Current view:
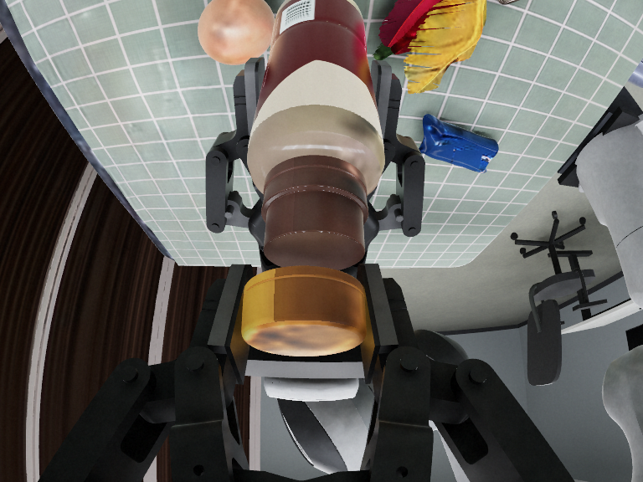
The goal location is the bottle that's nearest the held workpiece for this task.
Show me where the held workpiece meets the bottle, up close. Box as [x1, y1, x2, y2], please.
[200, 210, 430, 440]
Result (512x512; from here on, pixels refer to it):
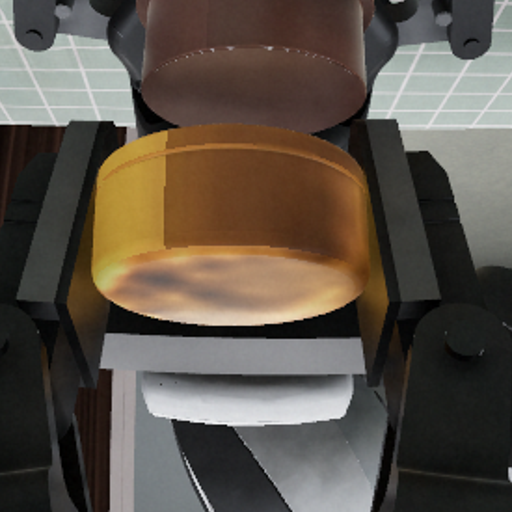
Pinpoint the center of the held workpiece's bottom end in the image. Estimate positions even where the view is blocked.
(230, 188)
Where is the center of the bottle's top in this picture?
(253, 100)
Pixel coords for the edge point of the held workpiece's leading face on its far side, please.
(232, 236)
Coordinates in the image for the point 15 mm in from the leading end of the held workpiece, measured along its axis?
(230, 284)
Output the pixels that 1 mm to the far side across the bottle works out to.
2.7
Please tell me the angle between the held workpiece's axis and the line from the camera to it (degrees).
65°
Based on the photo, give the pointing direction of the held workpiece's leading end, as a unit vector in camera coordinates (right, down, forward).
[-0.02, -0.83, 0.56]
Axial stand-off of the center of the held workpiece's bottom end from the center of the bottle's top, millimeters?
13.2 mm
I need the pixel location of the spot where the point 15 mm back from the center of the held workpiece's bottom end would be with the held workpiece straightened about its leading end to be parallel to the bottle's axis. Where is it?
(229, 288)
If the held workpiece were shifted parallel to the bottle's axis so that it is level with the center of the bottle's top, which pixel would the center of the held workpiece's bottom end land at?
(232, 108)
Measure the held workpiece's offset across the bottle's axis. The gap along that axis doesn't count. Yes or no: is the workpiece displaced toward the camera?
No
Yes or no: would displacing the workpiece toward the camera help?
Yes
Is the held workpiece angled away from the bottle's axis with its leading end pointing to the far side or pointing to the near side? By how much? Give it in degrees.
Far side, 8°
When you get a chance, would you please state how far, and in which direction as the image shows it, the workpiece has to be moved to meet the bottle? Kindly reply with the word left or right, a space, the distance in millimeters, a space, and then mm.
right 3.2 mm
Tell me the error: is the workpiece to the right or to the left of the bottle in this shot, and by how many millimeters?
To the left, 3.2 millimeters
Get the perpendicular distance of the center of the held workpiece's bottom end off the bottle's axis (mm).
4.3 mm
